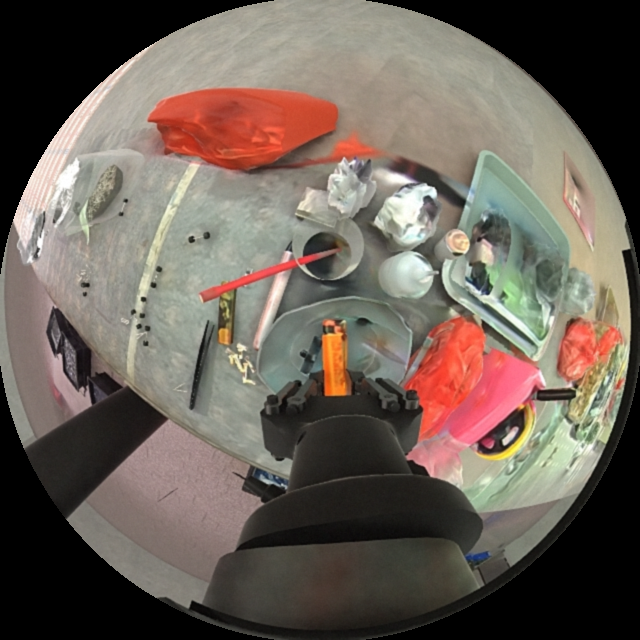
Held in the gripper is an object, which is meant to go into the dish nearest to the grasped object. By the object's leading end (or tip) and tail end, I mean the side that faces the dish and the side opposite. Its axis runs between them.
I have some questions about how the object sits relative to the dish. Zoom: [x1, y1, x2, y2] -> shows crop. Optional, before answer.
[230, 170, 480, 420]
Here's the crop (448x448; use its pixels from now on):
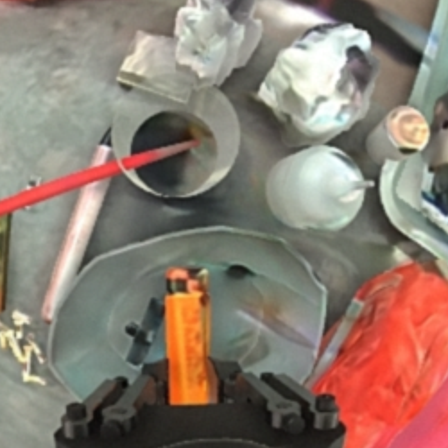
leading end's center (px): (187, 337)
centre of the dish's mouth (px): (188, 339)
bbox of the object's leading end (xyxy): [165, 266, 208, 401]
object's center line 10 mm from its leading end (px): (188, 343)
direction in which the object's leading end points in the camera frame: [0.03, -0.15, 0.99]
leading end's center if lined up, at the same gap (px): (188, 339)
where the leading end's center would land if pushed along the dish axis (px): (187, 337)
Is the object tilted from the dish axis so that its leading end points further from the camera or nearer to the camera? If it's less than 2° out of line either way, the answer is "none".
none
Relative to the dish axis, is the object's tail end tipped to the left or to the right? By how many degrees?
left, 0.4°
